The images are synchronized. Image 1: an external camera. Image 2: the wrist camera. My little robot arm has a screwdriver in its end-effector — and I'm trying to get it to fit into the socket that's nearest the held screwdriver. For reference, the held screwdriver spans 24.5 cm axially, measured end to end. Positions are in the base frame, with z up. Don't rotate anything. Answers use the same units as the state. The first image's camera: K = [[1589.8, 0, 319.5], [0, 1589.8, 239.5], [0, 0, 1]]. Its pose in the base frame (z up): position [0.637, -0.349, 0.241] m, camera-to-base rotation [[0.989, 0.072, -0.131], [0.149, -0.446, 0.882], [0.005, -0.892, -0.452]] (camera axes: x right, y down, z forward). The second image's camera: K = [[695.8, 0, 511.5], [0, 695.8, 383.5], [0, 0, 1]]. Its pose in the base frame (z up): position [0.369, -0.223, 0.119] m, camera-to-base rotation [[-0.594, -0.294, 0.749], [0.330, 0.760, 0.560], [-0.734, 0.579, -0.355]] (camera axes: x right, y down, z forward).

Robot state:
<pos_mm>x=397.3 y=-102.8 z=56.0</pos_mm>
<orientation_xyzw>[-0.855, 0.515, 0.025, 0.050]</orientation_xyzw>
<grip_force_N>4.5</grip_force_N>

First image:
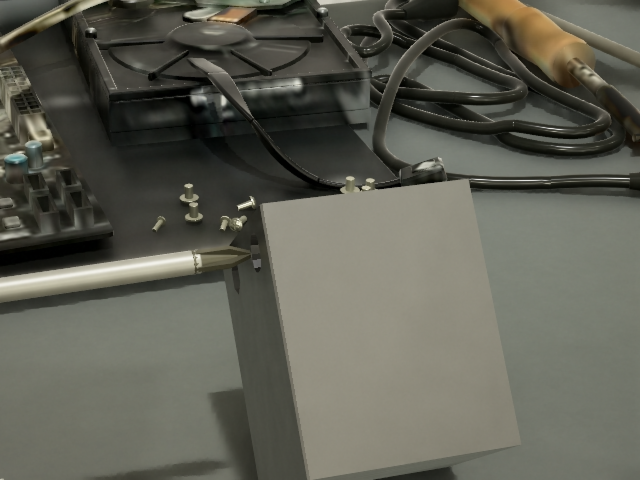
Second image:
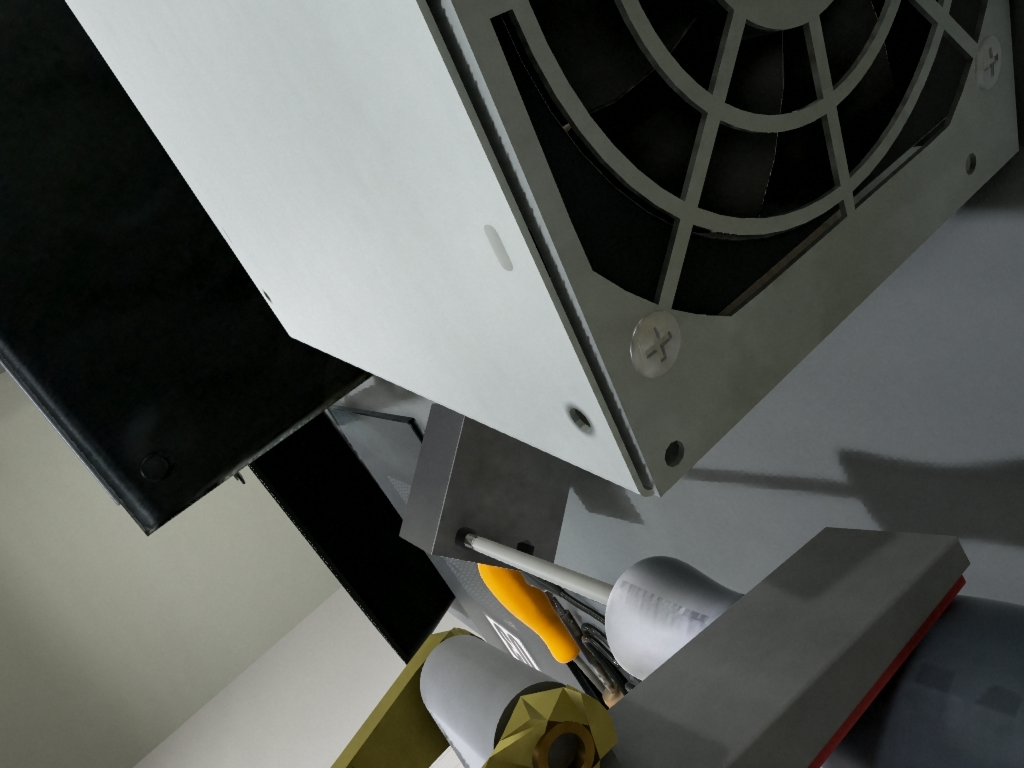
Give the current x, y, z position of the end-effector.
x=397.3 y=-102.8 z=56.0

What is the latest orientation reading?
[-0.855, 0.515, 0.025, 0.050]

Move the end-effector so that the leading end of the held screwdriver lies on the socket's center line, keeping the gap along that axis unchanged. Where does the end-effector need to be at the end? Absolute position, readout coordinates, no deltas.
x=397.2 y=-102.6 z=56.1
